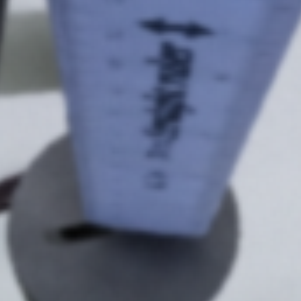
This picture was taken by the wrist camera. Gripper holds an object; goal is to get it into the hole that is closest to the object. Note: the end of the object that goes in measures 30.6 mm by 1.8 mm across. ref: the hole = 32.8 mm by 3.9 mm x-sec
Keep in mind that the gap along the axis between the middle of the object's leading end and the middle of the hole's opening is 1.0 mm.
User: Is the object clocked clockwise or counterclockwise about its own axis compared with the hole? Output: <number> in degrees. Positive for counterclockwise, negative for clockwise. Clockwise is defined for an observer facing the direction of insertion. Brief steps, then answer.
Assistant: Across its leading end, its midline runs from (88, 221) to (202, 234)
Matched to the hole, that would run from (89, 241) to (201, 215)
So it's rolled about 20° clockwise
Final answer: -20
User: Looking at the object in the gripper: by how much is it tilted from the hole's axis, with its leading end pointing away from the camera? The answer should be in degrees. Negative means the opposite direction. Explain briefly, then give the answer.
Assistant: If it were straight, the object would be seen about 18° from end-on
It's seen about 12° from end-on
Its rear end leans 18 - 12 = 6° toward the camera, so its leading end points away from the camera
Final answer: 6
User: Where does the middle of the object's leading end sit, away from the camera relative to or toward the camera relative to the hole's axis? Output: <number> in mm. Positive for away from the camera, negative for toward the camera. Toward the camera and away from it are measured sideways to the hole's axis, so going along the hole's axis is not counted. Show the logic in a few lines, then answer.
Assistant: Leading end at (145, 228), hole at (124, 222)
Gap along the axis ≈ 1.0 mm
Pushed straight in, it lands at (145, 229)
Its miss has a component of 6.0 px toward the camera
Scale that way ≈ 3.82 px/mm
Offset = 6.0 / 3.82 = 1.6 mm
Final answer: -1.6
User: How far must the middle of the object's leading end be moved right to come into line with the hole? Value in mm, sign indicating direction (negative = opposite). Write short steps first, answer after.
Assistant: Leading end at (145, 228), hole at (124, 222)
Gap along the axis ≈ 1.0 mm
Pushed straight in, it lands at (145, 229)
Its miss has a component of 21.5 px right
Scale that way ≈ 3.93 px/mm
Offset = 21.5 / 3.93 = 5.5 mm
Final answer: -5.5
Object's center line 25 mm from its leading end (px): (148, 204)
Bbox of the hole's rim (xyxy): [60, 203, 185, 240]
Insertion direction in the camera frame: [-0.07, 0.50, 0.86]
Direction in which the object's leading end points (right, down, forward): [-0.07, 0.41, 0.91]
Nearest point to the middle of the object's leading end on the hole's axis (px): (124, 221)
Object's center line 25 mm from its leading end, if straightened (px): (149, 194)
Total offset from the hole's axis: 5.7 mm
